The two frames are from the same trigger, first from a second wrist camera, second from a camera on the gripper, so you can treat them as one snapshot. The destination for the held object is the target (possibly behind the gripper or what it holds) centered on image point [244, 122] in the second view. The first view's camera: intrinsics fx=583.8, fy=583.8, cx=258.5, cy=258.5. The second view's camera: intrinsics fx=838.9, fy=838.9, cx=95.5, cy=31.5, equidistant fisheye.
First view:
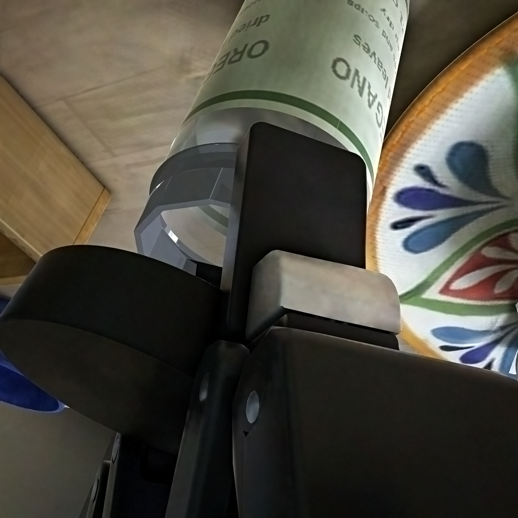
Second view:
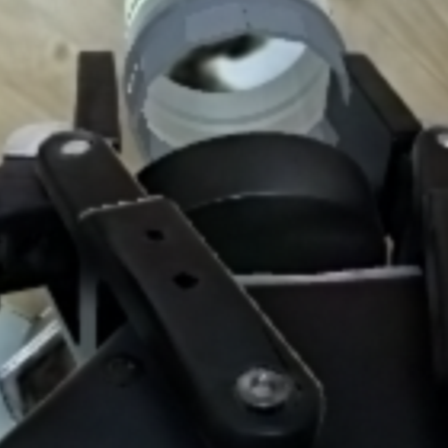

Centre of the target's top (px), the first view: (237, 274)
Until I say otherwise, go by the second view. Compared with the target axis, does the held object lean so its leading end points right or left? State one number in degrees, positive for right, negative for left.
-1
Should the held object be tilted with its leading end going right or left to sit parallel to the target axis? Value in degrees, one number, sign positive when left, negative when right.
-1
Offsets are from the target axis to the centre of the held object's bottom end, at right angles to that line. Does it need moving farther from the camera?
No.
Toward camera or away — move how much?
9 mm toward the camera.
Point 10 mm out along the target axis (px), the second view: (250, 156)
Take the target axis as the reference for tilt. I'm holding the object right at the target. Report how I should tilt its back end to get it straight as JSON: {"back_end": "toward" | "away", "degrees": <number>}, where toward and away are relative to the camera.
{"back_end": "toward", "degrees": 5}
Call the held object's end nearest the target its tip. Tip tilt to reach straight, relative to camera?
5° away from the camera.
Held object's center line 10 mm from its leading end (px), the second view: (248, 269)
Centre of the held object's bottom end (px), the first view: (165, 333)
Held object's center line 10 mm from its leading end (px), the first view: (140, 383)
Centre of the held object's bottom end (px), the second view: (240, 226)
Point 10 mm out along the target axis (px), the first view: (223, 315)
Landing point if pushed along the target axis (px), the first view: (198, 251)
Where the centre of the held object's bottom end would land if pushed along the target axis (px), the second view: (230, 157)
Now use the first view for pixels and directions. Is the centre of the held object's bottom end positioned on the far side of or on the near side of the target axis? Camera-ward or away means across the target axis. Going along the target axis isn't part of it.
Near side
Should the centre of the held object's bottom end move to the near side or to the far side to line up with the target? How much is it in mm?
3 mm to the far side
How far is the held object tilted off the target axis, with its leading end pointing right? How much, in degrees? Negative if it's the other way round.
+5
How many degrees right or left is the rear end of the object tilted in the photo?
5° left.
